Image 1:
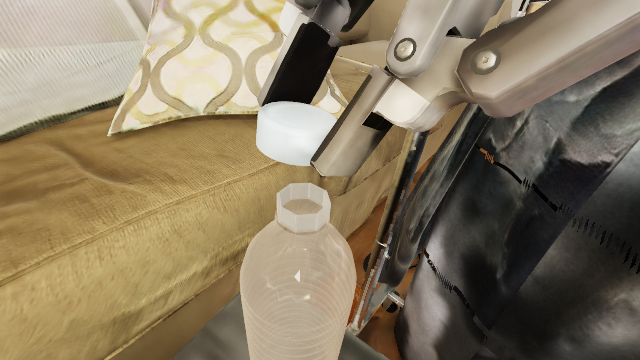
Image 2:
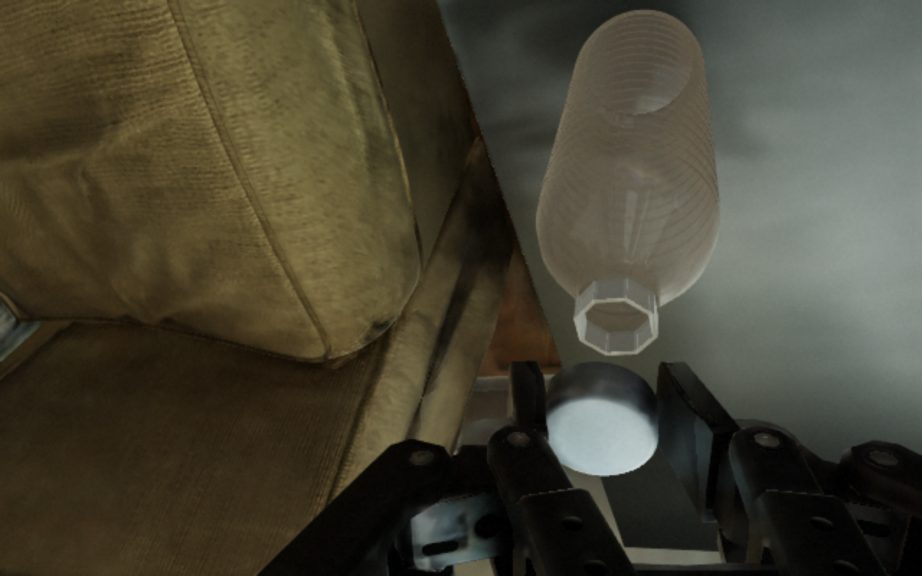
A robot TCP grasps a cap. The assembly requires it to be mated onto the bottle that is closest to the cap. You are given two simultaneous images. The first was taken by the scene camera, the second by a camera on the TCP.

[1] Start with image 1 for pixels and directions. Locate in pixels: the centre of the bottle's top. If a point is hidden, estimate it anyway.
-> (303, 198)
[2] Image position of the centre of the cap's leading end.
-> (295, 146)
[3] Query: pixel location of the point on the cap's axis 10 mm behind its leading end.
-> (299, 122)
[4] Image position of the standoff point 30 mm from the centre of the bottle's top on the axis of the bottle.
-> (308, 137)
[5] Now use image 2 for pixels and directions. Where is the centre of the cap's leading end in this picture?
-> (599, 403)
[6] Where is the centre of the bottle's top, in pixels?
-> (615, 327)
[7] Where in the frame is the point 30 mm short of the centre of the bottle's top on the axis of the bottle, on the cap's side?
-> (609, 407)
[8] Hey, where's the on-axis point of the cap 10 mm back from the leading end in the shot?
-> (597, 430)
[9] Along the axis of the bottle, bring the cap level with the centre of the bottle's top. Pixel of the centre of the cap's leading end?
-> (604, 335)
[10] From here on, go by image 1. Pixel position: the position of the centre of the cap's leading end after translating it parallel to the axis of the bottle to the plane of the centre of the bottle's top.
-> (293, 198)
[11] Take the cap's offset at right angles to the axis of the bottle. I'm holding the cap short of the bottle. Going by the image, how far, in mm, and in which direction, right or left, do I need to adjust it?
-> 4.5 mm, right
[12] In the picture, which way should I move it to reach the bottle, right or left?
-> right
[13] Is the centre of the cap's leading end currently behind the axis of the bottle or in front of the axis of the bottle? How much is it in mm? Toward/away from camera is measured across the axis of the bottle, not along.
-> In front, 0.3 mm
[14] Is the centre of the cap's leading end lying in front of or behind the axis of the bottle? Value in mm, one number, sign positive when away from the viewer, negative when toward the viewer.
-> -0.3
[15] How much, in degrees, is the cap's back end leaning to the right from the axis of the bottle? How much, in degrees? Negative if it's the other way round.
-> 5
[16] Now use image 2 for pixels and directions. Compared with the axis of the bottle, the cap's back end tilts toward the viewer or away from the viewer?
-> Toward
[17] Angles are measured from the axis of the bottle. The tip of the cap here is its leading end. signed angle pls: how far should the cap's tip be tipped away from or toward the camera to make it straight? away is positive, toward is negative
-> -7°
